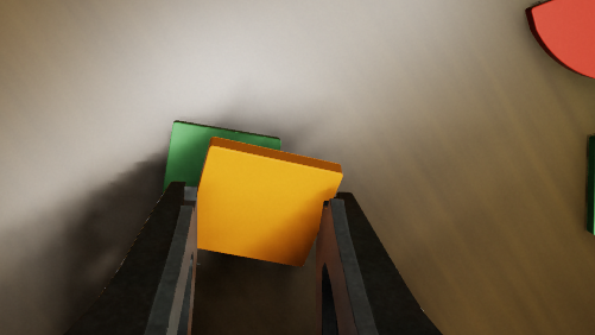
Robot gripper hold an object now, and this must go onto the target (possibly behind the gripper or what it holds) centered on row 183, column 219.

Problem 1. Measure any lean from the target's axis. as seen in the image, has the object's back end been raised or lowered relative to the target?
it's been lowered.
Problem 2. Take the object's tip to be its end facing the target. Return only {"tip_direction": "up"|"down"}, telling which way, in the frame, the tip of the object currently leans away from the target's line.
{"tip_direction": "up"}
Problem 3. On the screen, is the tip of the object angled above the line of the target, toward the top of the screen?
Yes
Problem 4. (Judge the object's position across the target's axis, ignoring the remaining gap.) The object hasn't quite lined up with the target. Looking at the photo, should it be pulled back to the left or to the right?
It should be pulled back to the left.
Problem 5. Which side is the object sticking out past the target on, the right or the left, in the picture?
right
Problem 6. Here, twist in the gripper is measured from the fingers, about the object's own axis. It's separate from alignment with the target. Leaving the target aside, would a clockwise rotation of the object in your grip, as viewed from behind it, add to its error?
Yes
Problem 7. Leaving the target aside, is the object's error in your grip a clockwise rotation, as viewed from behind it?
Yes
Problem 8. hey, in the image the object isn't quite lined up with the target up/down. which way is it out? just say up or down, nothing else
up
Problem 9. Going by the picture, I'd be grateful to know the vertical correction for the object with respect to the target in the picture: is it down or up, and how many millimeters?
Down, 2.4 mm
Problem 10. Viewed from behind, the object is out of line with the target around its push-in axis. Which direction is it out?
Clockwise
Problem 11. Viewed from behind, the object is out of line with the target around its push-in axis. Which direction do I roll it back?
Counterclockwise
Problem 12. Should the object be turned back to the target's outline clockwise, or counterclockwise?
counterclockwise
